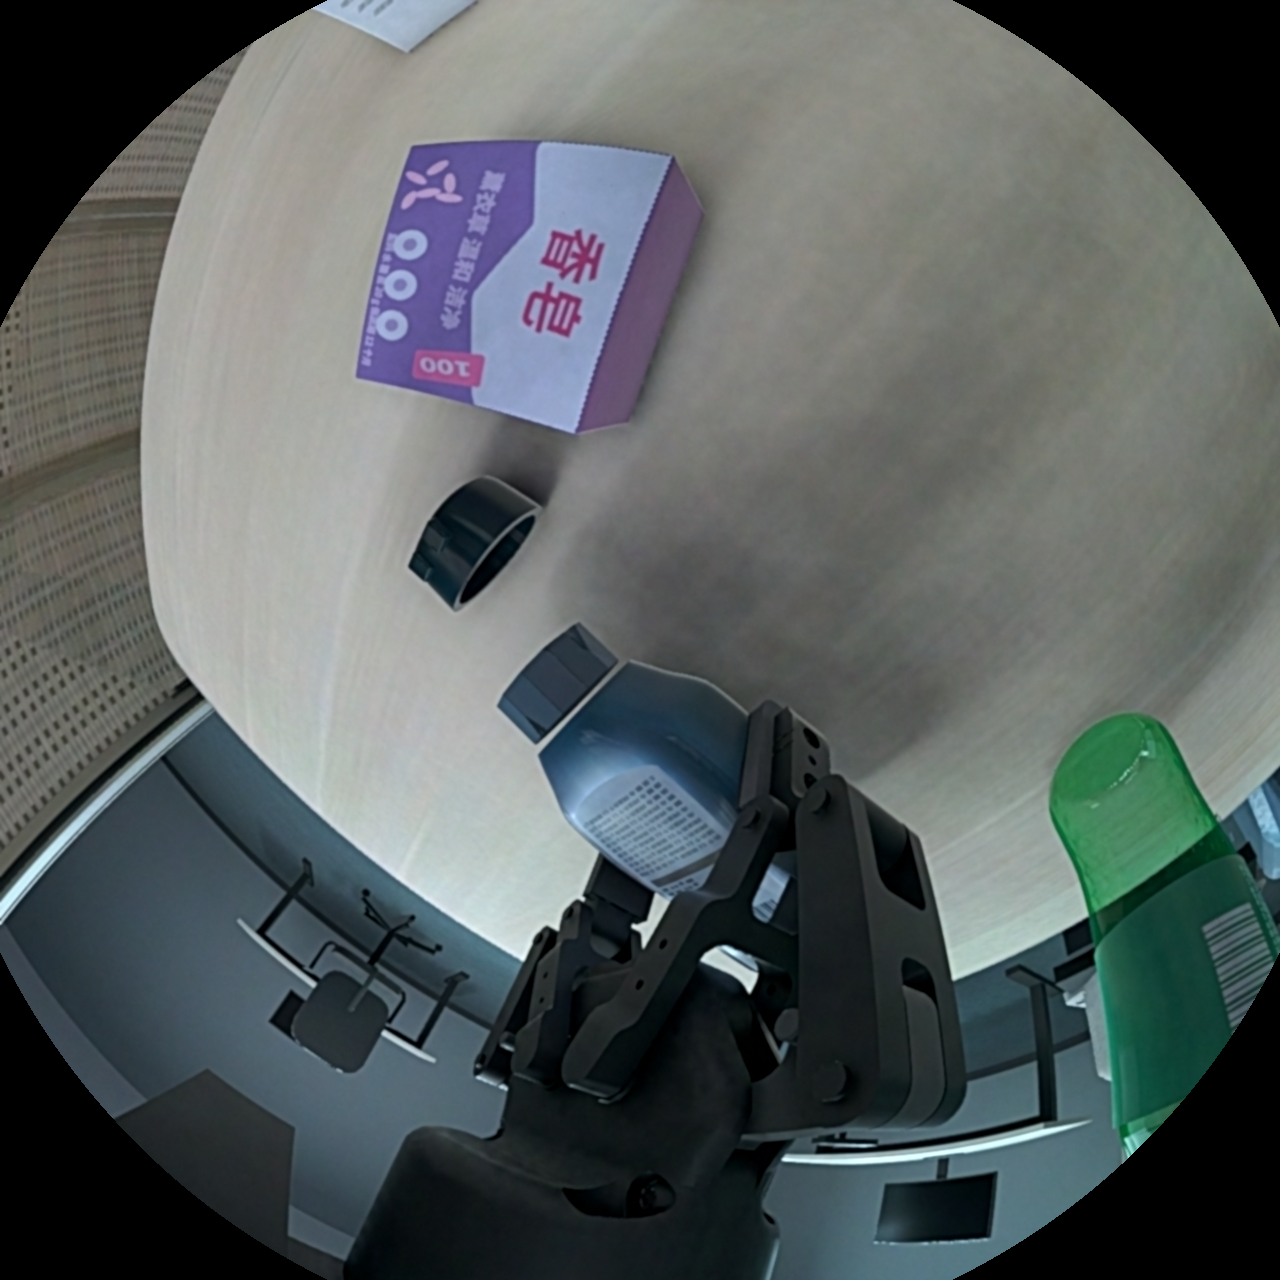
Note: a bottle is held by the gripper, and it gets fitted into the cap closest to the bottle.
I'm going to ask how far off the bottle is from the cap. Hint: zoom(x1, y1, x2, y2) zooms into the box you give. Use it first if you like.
zoom(170, 370, 810, 1010)
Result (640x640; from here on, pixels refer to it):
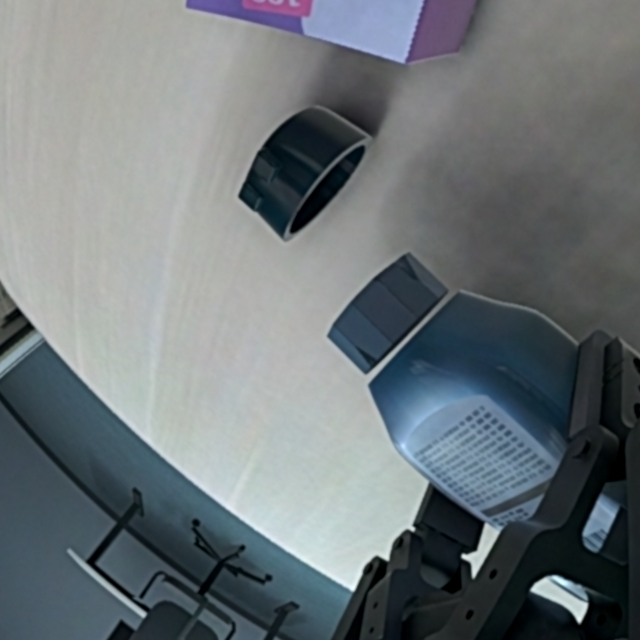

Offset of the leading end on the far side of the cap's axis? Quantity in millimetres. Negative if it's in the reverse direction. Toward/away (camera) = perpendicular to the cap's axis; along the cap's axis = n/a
-1

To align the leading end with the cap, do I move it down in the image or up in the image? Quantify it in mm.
up, 16 mm

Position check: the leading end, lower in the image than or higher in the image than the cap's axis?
lower

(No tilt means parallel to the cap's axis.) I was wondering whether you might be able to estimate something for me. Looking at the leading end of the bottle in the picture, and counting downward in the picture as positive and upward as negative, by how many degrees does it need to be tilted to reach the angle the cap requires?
+5°

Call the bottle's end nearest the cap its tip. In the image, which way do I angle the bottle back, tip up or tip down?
Tip down

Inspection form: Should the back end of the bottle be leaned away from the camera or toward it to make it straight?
The back end should be leaned 10° away from the camera.

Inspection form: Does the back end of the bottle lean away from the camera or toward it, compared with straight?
The back end leans 10° toward the camera.

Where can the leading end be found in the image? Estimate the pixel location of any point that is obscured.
(368, 295)

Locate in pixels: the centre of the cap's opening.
(327, 189)

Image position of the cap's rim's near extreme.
(320, 178)

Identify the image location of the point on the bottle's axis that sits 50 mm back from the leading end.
(490, 412)

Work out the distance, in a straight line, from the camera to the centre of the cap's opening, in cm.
15.0 cm

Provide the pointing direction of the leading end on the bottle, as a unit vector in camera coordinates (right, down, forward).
[-0.72, -0.70, 0.04]

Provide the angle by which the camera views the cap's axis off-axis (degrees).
79°

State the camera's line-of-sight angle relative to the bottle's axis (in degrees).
81°

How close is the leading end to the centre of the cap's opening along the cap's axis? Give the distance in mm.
30 mm

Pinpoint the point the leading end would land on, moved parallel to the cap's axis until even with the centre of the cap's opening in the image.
(292, 230)

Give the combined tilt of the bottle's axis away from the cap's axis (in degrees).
11°
